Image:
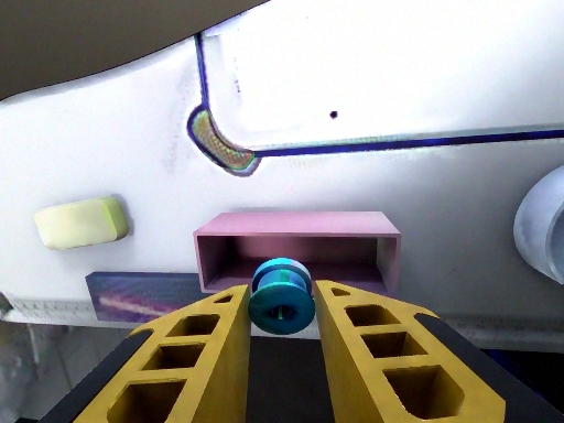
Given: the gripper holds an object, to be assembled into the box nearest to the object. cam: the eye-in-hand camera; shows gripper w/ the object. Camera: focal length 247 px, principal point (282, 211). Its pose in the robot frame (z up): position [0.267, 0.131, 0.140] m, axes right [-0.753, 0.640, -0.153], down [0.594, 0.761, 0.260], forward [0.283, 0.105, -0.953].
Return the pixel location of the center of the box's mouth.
(291, 266)
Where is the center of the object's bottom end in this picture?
(282, 282)
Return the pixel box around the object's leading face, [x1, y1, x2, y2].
[253, 258, 311, 304]
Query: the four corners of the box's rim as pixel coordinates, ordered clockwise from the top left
(196, 235), (397, 237), (392, 298), (204, 289)
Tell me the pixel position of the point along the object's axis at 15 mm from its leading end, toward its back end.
(281, 311)
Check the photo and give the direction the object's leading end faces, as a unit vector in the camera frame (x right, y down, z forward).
[0.01, -0.40, 0.91]
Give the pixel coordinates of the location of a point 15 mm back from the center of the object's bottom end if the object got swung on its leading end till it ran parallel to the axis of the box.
(275, 305)
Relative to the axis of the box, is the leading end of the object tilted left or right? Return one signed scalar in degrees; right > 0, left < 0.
-10
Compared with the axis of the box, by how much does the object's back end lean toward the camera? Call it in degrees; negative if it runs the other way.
-7
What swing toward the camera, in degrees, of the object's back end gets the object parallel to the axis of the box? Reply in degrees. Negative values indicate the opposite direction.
7
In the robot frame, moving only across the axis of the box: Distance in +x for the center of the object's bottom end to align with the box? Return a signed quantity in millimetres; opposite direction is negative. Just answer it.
-1.5
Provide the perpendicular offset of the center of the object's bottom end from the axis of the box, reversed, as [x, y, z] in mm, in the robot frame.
[-1.5, 1.4, 0.0]
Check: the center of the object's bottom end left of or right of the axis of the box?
Left
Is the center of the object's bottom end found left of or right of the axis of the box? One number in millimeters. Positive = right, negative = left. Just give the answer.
-2.0
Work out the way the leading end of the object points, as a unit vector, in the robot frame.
[0.01, -0.21, -0.98]
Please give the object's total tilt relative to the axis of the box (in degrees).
12 deg
